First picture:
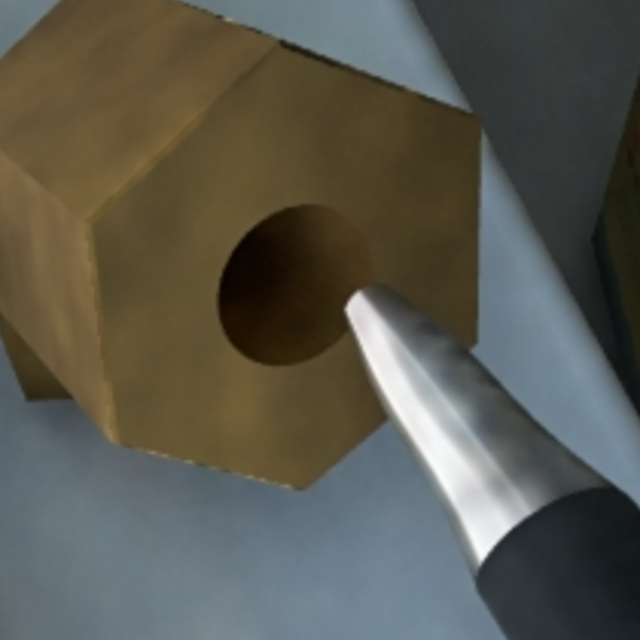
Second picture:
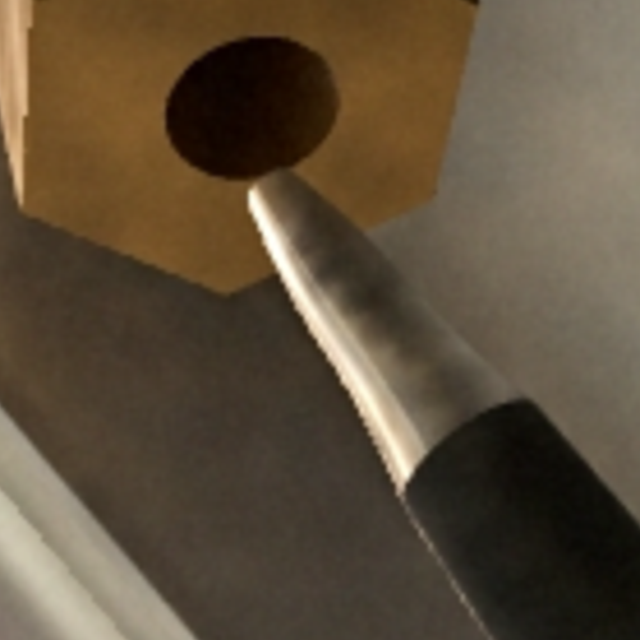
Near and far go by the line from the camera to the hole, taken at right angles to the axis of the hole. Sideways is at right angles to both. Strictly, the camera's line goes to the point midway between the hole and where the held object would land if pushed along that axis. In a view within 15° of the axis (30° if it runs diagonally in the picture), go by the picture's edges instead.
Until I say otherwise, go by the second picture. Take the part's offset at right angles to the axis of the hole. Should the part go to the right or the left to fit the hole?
It should go to the right.

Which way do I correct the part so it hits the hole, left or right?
right

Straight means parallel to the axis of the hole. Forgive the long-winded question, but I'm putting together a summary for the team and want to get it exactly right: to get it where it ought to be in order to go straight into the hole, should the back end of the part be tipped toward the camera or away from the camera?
Toward

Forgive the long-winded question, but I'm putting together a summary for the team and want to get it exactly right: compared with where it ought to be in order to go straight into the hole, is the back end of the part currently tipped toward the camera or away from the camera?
Away

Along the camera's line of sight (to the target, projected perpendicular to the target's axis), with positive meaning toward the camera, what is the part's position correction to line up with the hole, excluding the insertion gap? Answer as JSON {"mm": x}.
{"mm": -2.0}

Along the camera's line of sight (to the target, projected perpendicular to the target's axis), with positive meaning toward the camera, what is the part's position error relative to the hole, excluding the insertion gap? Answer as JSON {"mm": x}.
{"mm": 2.0}

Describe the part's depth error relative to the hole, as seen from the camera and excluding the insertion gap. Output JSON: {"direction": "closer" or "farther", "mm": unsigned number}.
{"direction": "closer", "mm": 2.0}

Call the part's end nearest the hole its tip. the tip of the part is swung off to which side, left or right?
left
